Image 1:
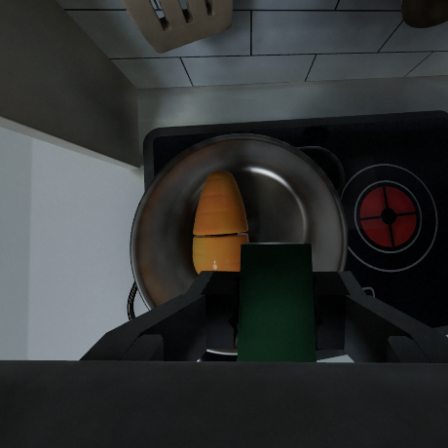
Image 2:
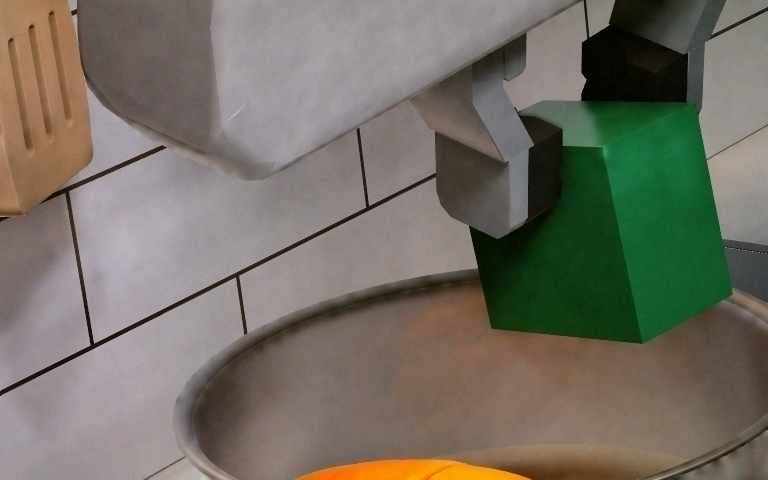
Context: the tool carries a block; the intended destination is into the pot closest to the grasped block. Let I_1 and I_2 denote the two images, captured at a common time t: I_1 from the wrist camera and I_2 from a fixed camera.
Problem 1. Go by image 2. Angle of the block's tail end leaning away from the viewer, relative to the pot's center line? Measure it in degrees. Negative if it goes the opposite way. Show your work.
If it were straight, the block would be seen about 69° from end-on
It's seen about 73° from end-on
Its tail end leans 73 - 69 = 4° away from the viewer, so its leading end points toward the viewer
Answer: 4
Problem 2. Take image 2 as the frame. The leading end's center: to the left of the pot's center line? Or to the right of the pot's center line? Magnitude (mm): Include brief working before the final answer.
Leading end at [610, 312], pot at [487, 376]
Gap along the axis ≈ 12.4 mm
Pushed straight in, it lands at [616, 373]
Its miss has a component of 128.8 px to the right
Scale that way ≈ 5.3 px/mm
Offset = 128.8 / 5.3 = 24.3 mm
Answer: Right, 24.3 mm
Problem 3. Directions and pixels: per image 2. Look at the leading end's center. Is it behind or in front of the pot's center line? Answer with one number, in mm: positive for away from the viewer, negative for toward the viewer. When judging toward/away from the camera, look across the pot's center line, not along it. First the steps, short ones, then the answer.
Leading end at [610, 312], pot at [487, 376]
Gap along the axis ≈ 12.4 mm
Pushed straight in, it lands at [616, 373]
Its miss has a component of 9.8 px toward the viewer
Scale that way ≈ 2.02 px/mm
Offset = 9.8 / 2.02 = 4.9 mm
Answer: -4.9
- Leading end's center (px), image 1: [270, 282]
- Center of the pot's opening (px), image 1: [244, 237]
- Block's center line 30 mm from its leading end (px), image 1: [275, 297]
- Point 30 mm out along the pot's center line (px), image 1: [242, 245]
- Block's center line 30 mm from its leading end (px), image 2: [579, 159]
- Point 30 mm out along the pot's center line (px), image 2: [471, 228]
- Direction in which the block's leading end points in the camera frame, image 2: [0.22, 0.94, 0.26]
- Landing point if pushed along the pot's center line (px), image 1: [268, 275]
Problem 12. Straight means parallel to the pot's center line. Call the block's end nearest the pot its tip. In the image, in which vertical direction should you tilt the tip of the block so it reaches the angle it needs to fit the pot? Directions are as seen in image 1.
Up
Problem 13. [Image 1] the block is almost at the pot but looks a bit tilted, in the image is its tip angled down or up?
its tip is angled down.
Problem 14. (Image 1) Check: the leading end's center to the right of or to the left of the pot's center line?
Right
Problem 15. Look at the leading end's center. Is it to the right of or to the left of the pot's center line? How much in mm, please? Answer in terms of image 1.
Right, 13.4 mm
